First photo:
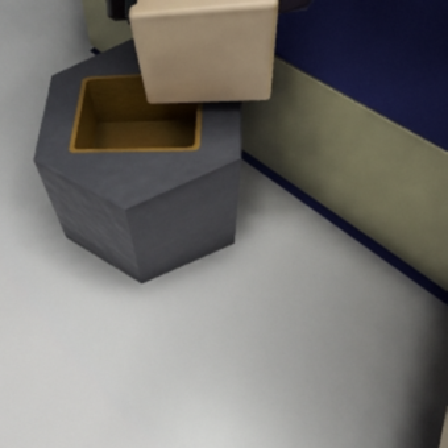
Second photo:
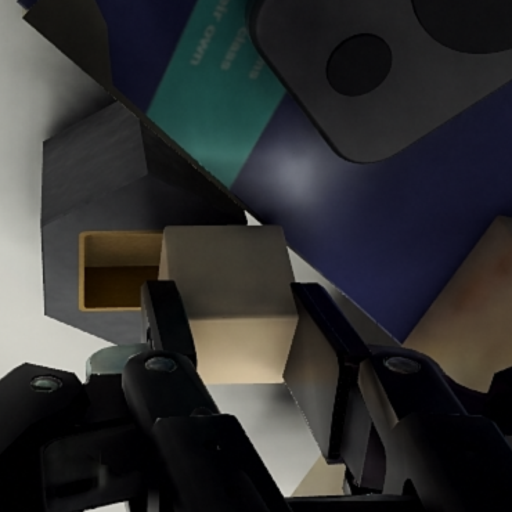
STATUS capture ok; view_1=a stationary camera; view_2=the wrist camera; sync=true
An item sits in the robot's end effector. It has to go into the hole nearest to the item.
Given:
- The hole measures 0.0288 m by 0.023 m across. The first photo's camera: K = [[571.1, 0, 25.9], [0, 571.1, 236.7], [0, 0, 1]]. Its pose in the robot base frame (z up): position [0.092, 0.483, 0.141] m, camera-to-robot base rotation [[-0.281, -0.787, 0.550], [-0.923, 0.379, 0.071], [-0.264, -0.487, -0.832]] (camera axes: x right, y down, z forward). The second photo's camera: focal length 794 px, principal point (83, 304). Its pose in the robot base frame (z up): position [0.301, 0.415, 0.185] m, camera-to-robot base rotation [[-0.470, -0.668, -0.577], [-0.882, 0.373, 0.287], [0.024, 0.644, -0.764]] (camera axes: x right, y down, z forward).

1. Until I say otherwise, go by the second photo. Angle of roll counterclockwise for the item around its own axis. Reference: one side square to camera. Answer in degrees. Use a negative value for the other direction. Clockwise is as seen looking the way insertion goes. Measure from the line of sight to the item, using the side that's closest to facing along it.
-16
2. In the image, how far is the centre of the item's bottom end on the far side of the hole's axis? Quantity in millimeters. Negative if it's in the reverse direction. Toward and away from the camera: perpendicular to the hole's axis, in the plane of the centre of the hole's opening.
-4
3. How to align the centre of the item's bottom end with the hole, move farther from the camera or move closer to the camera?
farther
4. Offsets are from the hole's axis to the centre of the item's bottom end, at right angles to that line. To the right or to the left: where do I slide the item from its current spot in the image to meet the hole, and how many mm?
To the left, 18 mm
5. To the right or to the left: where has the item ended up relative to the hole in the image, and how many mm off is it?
To the right, 18 mm
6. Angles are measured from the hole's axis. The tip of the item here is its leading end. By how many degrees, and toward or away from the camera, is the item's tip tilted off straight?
6 degrees, toward the camera.
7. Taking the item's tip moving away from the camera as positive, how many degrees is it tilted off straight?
-6°
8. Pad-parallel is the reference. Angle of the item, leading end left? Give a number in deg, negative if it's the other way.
1
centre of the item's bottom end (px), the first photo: (209, 65)
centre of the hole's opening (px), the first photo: (136, 111)
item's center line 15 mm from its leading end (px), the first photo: (209, 19)
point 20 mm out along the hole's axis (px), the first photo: (127, 49)
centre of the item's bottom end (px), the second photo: (216, 259)
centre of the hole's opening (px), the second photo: (141, 271)
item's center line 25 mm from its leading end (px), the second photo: (233, 338)
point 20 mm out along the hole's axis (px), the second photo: (148, 325)
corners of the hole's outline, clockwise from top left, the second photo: (83, 234), (204, 232), (195, 306), (83, 308)
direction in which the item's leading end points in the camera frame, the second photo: [-0.03, -0.72, 0.70]
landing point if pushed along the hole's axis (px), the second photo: (212, 244)
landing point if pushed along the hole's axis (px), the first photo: (209, 83)
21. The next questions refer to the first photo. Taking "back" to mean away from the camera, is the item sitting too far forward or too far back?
too far back
